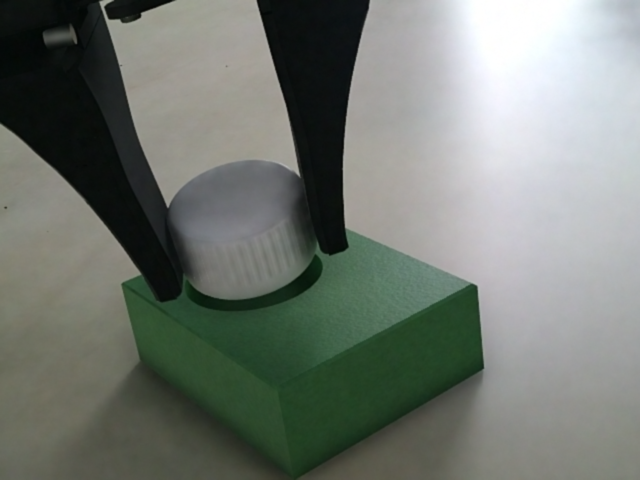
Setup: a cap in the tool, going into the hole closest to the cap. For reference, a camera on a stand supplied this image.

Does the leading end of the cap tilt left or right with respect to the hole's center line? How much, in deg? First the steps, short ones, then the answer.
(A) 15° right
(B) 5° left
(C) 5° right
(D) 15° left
Leading end at [250, 253]
10 mm back along its center line: [241, 223]
If it were straight, that would be at [244, 218]
The difference has a component of 3.5 px left
At about 3.92 px/mm, that's 3.5 / 3.92 = 0.9 mm
Its upper end leans asin(0.9 / 10) = 5° that way, so its leading end points right
Answer: C
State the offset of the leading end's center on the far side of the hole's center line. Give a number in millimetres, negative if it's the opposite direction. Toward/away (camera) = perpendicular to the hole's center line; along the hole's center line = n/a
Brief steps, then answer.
Leading end at [250, 253], hole at [253, 275]
Gap along the axis ≈ 9.8 mm
Pushed straight in, it lands at [256, 286]
Its miss has a component of 11.1 px towards the camera
Scale that way ≈ 1.71 px/mm
Offset = 11.1 / 1.71 = 6.5 mm
Answer: -6.5
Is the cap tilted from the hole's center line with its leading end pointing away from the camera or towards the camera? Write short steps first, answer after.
If it were straight, the cap would be seen about 64° from end-on
It's seen about 52° from end-on
Its upper end leans 64 - 52 = 12° towards the camera, so its leading end points away from the camera
Answer: away
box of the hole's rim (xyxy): [184, 243, 322, 311]
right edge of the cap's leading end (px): [317, 236]
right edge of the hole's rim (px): [322, 262]
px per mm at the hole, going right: 3.7
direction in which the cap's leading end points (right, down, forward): [0.19, 0.76, 0.62]
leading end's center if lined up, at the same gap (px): [247, 243]
